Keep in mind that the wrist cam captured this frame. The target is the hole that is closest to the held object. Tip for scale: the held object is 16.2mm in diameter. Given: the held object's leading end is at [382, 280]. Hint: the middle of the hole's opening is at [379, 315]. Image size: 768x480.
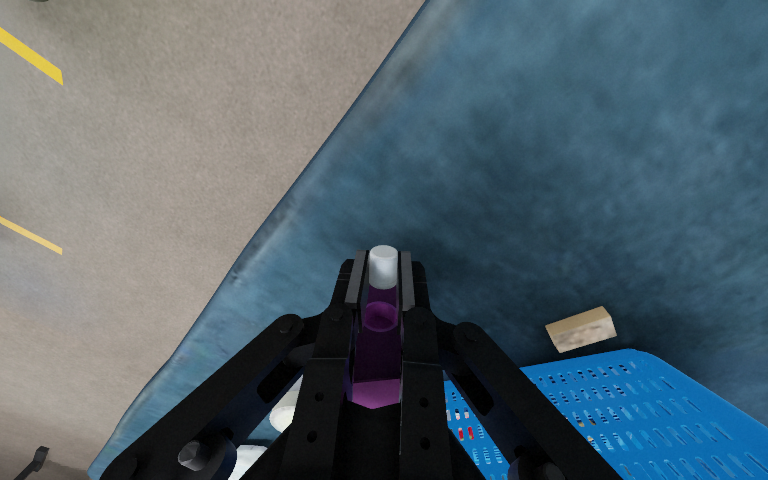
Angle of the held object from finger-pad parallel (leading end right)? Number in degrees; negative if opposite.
-1

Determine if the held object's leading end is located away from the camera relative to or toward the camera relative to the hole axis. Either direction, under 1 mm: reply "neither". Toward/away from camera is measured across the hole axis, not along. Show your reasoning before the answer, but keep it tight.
Leading end at [382, 280], hole at [379, 315]
Gap along the axis ≈ 24.9 mm
Pushed straight in, it lands at [380, 312]
Its miss has a component of 3.2 px away from the camera
Scale that way ≈ 1.25 px/mm
Offset = 3.2 / 1.25 = 2.6 mm
Answer: Away
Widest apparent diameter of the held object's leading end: 29 px
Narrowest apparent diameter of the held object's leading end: 18 px
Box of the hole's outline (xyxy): [363, 303, 396, 329]
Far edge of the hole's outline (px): [380, 303]
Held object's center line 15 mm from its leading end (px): [383, 257]
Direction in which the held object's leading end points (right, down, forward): [-0.04, 0.88, 0.48]
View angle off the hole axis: 43°
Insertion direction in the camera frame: [-0.06, 0.87, 0.49]
